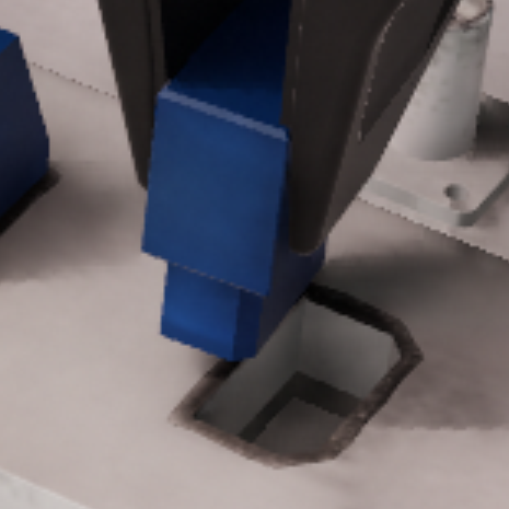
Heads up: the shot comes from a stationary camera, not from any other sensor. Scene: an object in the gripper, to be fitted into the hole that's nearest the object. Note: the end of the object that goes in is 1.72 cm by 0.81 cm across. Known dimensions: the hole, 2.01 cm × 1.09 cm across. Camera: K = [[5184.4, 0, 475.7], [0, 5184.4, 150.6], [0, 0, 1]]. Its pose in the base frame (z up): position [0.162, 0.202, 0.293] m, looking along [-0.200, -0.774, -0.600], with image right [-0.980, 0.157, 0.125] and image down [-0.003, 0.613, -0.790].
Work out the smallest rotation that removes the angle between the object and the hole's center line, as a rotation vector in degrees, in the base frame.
[0, 0, 0]

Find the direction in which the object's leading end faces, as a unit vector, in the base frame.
[-0.01, -0.01, -1.00]

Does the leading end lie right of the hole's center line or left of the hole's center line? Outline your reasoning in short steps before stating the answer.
Leading end at (246, 293), hole at (305, 378)
Gap along the axis ≈ 4.0 mm
Pushed straight in, it lands at (241, 330)
Its miss has a component of 69.9 px left
Scale that way ≈ 11.92 px/mm
Offset = 69.9 / 11.92 = 5.9 mm
Answer: Left

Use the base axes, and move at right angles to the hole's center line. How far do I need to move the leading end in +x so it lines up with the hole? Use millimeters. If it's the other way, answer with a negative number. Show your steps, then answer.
Move right ≈ 5.9 mm, along [-0.98, 0.21, 0.00]
Move away from the camera ≈ -5.2 mm, along [-0.21, -0.98, 0.00]
x: 5.9 × -0.98 + -5.2 × -0.21 = -4.7 mm
Answer: -4.7

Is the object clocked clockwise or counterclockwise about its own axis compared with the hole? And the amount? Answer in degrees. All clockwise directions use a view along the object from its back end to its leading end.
Counterclockwise, 5 degrees

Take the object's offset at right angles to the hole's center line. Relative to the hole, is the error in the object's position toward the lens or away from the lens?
Away from the lens

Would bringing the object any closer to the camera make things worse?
No

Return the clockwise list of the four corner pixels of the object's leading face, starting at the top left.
(244, 222), (331, 253), (247, 367), (158, 334)

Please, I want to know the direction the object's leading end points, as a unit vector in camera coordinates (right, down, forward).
[-0.12, 0.79, 0.61]

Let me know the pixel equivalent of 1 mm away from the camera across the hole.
7.6

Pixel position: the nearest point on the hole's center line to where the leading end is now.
(310, 341)

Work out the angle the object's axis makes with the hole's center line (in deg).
1 degree

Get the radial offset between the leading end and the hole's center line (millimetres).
7.8 mm
